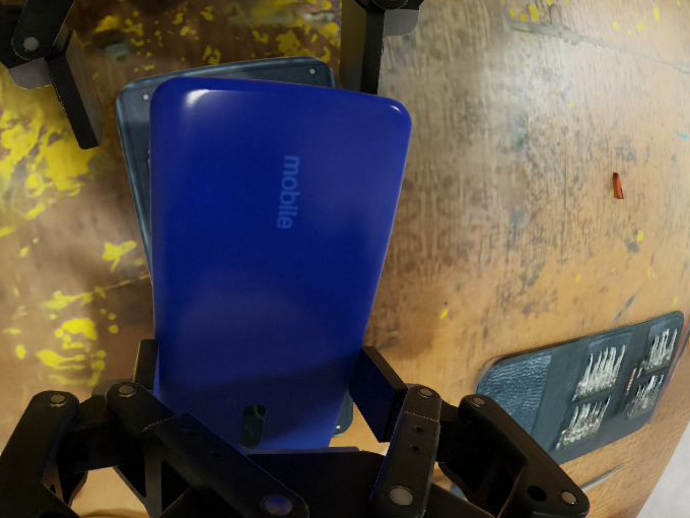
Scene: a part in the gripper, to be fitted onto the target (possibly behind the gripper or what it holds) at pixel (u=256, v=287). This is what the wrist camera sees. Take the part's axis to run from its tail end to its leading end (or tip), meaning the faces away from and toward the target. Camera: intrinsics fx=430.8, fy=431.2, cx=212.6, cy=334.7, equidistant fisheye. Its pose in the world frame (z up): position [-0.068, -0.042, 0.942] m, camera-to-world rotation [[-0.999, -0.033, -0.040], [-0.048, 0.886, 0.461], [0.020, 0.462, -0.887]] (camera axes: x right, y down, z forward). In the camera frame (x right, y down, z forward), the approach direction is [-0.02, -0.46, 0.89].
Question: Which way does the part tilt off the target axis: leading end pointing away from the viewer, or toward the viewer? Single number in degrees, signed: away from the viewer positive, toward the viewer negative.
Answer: -8
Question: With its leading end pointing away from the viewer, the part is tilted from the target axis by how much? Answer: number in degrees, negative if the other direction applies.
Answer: -8
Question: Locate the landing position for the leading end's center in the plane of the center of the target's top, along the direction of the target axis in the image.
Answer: (258, 307)
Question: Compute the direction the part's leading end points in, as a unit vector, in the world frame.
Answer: [0.03, -0.14, -0.99]
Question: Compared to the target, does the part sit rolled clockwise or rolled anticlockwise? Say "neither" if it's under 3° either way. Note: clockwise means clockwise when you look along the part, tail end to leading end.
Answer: Clockwise
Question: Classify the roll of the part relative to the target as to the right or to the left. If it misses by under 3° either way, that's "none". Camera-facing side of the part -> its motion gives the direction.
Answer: Right
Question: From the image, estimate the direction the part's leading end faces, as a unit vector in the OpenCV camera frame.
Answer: [-0.04, -0.58, 0.81]
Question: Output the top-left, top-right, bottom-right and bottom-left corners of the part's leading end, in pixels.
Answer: (149, 76), (414, 102), (320, 465), (162, 468)
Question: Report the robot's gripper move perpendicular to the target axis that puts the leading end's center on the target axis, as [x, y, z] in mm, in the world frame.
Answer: [1.6, -8.2, 0.0]
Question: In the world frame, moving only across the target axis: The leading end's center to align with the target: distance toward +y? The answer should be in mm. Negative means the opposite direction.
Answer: -8
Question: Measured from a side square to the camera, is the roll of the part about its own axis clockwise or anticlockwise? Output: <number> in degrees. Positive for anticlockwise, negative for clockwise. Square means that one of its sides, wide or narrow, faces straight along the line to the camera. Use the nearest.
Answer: -18
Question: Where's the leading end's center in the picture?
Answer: (264, 327)
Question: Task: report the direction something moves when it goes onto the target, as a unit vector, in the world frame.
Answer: [0.00, 0.00, -1.00]
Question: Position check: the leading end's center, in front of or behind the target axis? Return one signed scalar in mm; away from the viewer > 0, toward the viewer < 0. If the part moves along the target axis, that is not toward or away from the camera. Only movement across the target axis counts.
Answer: 8
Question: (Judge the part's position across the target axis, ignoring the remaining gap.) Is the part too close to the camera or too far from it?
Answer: Too far
